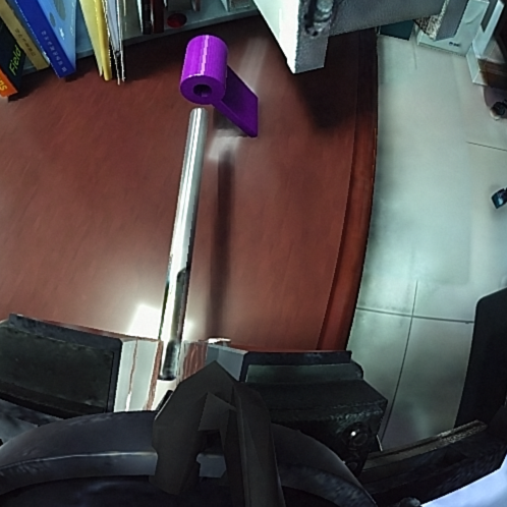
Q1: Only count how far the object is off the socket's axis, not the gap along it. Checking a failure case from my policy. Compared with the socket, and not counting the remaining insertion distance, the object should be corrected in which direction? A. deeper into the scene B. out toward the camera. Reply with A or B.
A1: B
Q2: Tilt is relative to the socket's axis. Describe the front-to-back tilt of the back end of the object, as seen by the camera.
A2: Leaning toward the camera
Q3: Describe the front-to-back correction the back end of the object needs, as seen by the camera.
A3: Leaning away from the camera
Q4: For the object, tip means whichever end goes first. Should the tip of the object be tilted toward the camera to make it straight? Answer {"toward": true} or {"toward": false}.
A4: {"toward": true}
